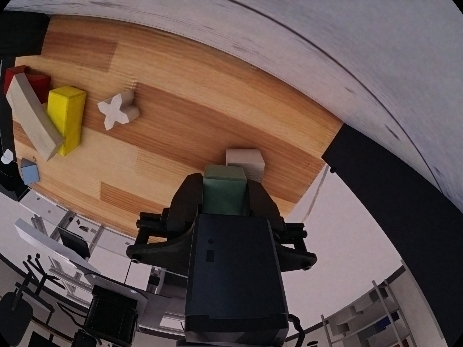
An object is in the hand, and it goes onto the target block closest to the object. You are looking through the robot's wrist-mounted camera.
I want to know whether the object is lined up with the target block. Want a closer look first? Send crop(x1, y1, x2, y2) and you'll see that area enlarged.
crop(160, 110, 300, 250)
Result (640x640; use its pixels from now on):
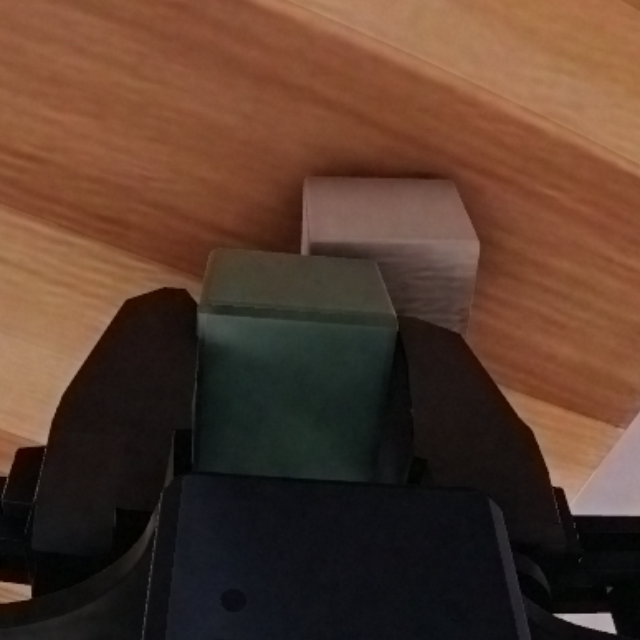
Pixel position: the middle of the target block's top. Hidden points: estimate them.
[389, 314]
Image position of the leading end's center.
[286, 332]
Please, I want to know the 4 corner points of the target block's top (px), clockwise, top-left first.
[308, 239], [482, 243], [462, 380], [302, 379]
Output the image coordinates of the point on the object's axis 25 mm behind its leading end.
[290, 393]
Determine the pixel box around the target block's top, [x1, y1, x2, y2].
[302, 239, 482, 380]
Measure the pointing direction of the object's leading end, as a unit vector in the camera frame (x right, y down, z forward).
[-0.07, -0.33, 0.94]
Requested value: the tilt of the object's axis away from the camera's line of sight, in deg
22°
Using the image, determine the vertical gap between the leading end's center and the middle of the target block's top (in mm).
3 mm
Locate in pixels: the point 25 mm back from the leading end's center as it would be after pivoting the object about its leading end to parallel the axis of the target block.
[288, 421]
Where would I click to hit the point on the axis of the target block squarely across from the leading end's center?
[391, 323]
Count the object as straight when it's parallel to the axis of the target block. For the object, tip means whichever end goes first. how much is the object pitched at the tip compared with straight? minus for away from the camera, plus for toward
-11°
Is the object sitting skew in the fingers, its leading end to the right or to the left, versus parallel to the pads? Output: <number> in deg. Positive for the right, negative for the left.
0
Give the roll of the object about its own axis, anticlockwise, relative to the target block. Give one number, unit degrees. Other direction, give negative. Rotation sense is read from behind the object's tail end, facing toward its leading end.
-4
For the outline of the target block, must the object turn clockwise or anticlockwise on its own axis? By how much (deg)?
Anticlockwise, 4°
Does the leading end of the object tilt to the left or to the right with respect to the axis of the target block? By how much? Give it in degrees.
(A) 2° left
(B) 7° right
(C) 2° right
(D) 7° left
A
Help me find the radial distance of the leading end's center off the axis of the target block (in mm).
19 mm
